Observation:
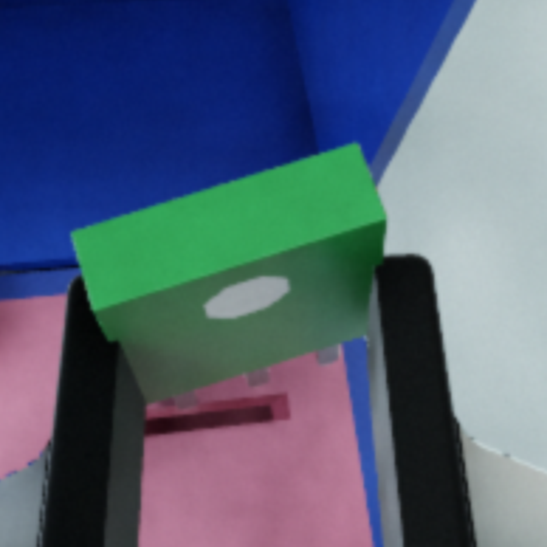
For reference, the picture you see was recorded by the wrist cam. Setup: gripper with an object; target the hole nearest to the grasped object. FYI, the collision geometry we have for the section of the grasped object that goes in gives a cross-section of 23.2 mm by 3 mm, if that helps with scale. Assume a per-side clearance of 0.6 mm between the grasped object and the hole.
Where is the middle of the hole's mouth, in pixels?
[208, 415]
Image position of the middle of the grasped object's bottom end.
[257, 383]
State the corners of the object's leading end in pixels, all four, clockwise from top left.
[181, 400], [329, 353], [333, 365], [185, 413]
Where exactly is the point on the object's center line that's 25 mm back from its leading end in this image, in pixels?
[246, 323]
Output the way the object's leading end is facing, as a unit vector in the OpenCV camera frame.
[0.08, 0.35, 0.93]
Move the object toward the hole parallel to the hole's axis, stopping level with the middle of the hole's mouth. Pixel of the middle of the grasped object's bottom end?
[242, 396]
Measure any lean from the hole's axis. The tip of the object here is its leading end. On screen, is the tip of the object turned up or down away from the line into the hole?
down
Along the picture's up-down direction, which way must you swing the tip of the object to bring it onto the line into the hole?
Upward
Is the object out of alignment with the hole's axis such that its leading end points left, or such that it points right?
Right
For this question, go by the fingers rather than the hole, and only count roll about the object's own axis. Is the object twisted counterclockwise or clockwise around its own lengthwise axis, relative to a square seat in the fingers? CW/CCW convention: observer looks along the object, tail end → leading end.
Counterclockwise
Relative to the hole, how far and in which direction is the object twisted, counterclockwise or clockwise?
It's twisted 9° counterclockwise.
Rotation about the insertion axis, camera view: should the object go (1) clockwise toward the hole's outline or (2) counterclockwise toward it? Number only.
1
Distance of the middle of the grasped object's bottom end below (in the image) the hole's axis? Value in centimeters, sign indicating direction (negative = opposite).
-0.30
